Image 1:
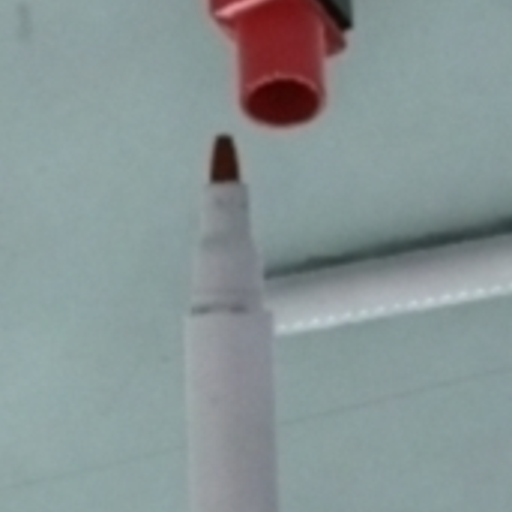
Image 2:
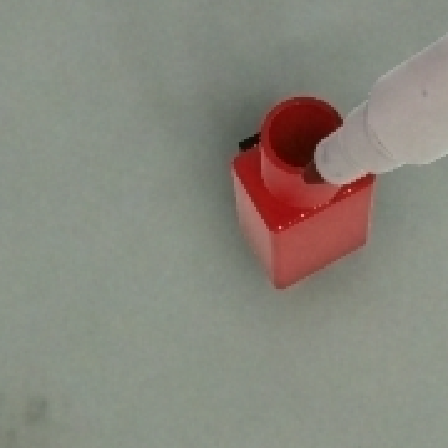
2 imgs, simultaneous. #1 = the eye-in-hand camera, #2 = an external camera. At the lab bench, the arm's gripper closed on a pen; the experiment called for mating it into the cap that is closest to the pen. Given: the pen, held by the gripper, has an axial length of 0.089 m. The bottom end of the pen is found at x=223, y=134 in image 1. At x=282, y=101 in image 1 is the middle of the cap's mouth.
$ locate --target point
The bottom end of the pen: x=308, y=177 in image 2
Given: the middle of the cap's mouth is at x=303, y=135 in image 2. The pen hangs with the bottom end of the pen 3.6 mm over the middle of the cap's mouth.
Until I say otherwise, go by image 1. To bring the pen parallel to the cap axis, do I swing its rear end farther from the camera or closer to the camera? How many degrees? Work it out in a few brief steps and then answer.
If it were straight, the pen would be seen about 51° from end-on
It's seen about 81° from end-on
Its rear end leans 81 - 51 = 30° farther from the camera, so its leading end points closer to the camera
Final answer: Closer, 30°
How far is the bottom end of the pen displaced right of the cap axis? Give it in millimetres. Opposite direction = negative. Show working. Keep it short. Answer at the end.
Leading end at x=223, y=134, cap at x=282, y=101
Gap along the axis ≈ 3.6 mm
Pushed straight in, it lands at x=223, y=107
Its miss has a component of 59.9 px left
Scale that way ≈ 9.71 px/mm
Offset = 59.9 / 9.71 = 6.2 mm
Final answer: -6.2
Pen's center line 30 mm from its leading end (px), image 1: x=233, y=429
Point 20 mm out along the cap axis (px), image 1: x=291, y=263
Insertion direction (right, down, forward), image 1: [-0.05, -0.90, 0.43]
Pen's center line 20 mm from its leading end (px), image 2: x=419, y=111
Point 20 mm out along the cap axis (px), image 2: x=303, y=53
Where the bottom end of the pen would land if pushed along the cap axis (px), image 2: x=308, y=189
